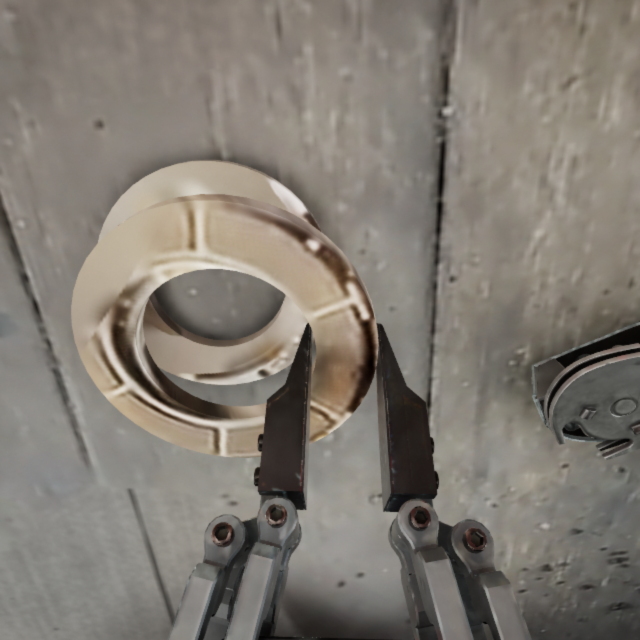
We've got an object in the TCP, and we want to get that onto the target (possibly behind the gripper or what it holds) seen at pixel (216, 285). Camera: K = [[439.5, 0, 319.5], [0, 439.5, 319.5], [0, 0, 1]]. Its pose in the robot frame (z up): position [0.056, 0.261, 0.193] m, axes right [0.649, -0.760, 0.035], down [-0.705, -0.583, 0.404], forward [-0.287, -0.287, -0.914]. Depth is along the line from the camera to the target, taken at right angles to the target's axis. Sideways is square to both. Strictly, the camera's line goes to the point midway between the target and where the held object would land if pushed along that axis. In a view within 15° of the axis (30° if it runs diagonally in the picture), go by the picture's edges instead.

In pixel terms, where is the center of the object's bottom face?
(230, 340)
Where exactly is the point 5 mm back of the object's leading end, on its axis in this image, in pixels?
(227, 348)
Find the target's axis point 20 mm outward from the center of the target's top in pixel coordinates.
(207, 301)
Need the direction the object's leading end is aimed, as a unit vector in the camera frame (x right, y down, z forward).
[0.03, -0.51, 0.86]
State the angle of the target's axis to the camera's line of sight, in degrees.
22°
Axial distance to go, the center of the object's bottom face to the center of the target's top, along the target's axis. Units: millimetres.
44.5 mm
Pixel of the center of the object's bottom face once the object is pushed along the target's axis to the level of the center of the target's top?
(245, 296)
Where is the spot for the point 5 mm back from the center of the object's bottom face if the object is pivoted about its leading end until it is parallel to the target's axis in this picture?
(228, 347)
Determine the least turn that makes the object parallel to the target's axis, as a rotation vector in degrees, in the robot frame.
[-2, 7, 0]
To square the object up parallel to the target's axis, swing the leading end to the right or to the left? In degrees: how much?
0°
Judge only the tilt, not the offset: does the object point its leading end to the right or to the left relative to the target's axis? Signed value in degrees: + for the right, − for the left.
0
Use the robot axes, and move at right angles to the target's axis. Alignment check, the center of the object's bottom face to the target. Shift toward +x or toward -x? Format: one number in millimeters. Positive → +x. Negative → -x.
-3.9
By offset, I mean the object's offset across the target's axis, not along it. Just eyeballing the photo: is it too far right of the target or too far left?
It's too far right.
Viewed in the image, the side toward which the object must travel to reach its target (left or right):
Left
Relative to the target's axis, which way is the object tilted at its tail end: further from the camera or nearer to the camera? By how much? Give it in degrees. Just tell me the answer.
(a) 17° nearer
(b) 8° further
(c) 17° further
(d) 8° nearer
b
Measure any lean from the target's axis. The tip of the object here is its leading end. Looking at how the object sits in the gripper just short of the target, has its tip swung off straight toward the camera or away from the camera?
Its tip has swung 8° toward the camera.
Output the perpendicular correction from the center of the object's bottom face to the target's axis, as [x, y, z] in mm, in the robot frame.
[-3.9, 12.9, 0.0]
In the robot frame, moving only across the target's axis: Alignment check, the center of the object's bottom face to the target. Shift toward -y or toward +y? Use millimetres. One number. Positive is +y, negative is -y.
12.9
